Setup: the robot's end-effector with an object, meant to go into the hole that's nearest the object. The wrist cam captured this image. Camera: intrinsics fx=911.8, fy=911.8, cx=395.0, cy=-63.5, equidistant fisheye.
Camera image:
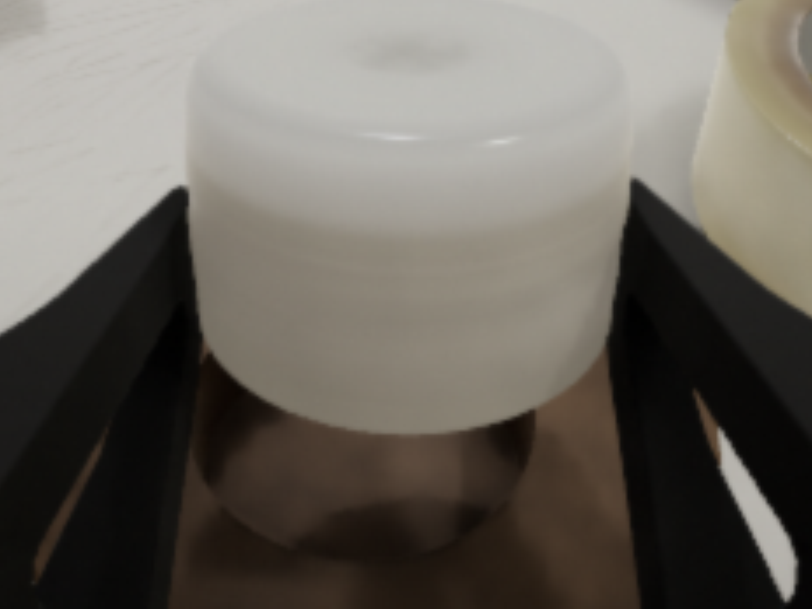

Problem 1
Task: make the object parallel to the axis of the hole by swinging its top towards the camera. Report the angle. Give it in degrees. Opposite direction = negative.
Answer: 14

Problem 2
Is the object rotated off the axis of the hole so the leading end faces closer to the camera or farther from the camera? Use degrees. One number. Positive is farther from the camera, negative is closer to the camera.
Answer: -14

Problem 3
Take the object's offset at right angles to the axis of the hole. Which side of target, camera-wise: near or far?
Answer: Near.

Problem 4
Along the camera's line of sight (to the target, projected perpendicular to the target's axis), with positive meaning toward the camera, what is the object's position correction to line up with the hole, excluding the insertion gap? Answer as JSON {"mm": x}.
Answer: {"mm": -4}

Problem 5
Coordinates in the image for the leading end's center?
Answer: [405, 295]

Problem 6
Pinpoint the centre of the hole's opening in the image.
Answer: [360, 408]

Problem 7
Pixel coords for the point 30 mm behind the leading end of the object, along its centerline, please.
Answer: [409, 84]

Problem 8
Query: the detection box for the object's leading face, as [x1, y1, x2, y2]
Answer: [200, 197, 611, 434]

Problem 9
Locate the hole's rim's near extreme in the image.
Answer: [356, 562]

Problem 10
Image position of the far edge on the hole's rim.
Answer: [364, 281]

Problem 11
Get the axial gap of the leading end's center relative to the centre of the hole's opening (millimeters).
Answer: 33 mm

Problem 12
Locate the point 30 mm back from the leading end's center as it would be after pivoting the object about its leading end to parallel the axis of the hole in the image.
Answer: [411, 117]

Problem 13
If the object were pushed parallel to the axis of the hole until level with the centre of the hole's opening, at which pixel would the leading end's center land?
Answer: [400, 428]
